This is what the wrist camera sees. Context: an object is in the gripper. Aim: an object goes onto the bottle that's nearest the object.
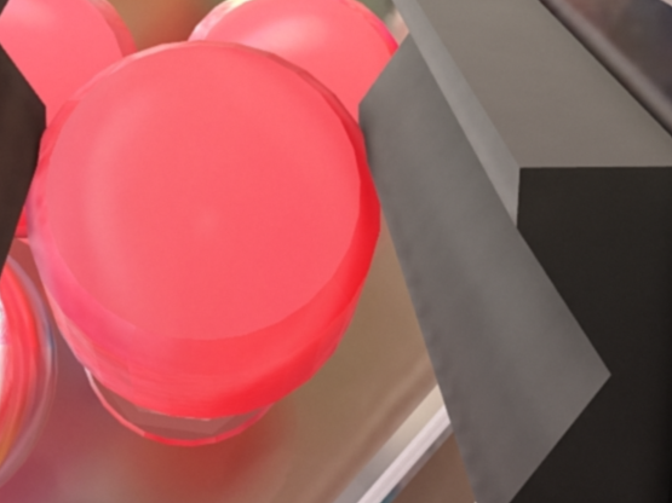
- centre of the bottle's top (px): (185, 330)
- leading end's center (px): (203, 260)
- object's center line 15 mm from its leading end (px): (203, 204)
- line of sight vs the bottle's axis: 1°
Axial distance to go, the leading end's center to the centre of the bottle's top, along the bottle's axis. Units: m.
Unclear from nearly end-on: about 0.0320 to 0.0490 m. A side view would settle it.
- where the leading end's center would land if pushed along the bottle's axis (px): (205, 280)
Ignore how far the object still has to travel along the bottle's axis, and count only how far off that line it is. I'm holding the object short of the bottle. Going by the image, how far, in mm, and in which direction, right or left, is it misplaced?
2.2 mm, right
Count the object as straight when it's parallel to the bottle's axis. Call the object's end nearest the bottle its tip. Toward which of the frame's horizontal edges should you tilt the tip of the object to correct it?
Toward the top edge
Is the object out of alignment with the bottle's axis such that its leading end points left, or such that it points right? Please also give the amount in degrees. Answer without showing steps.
0°
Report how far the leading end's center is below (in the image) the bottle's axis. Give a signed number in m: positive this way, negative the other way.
-0.0057
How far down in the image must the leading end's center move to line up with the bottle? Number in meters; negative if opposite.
0.0057
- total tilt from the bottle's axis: 14°
